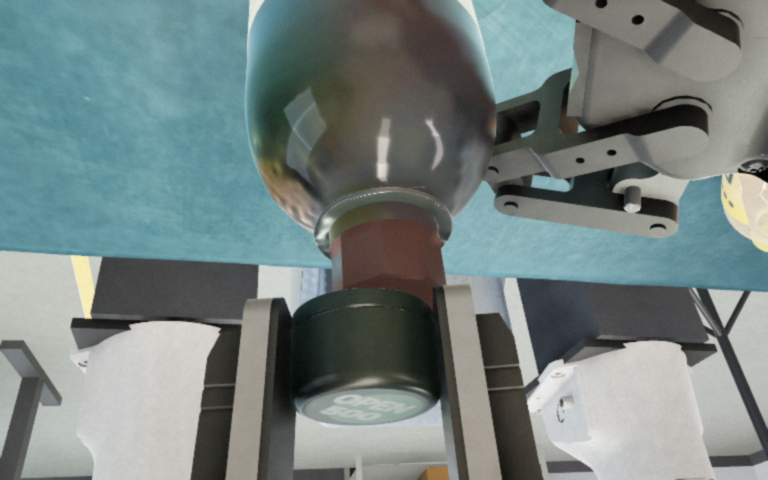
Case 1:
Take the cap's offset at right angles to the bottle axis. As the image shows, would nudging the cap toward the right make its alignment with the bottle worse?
No
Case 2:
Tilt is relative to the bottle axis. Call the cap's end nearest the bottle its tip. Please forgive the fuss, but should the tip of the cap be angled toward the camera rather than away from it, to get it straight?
No
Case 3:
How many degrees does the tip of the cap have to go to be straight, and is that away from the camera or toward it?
2°, away from the camera
